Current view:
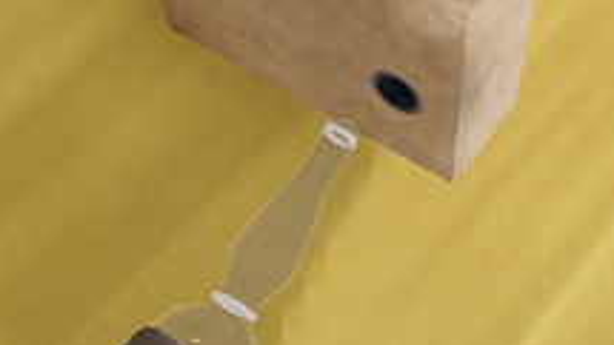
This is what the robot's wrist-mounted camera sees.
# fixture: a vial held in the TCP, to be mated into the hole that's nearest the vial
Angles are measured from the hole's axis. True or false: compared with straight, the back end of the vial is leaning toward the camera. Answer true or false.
false
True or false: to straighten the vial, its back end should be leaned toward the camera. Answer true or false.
true
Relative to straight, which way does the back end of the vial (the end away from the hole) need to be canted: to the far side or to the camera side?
Camera side
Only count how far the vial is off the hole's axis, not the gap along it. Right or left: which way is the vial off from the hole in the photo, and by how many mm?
Left, 2.8 mm
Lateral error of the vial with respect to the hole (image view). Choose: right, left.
Left
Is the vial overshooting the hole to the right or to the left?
left
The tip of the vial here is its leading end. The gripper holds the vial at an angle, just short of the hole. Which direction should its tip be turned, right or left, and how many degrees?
Right, 7 degrees
